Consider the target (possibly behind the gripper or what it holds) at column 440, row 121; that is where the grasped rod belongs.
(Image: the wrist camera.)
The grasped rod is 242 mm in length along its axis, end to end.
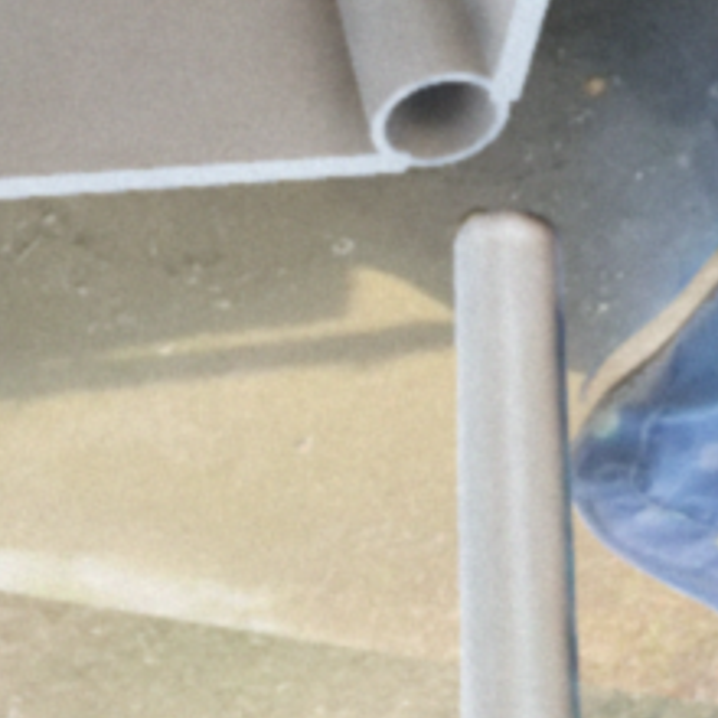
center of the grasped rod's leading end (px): (508, 240)
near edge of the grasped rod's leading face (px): (500, 209)
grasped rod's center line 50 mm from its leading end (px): (517, 575)
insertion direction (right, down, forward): [-0.20, -0.88, 0.44]
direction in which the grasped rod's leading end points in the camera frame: [0.00, -0.90, 0.43]
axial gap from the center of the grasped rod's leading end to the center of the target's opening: 9 mm
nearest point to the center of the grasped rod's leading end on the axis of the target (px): (456, 178)
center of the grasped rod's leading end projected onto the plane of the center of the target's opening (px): (492, 185)
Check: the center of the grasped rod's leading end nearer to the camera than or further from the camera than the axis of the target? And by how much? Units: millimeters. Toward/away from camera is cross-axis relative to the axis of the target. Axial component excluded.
further, 16 mm
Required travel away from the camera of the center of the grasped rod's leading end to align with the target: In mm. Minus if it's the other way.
-16
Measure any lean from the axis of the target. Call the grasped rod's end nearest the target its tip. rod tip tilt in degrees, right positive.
12
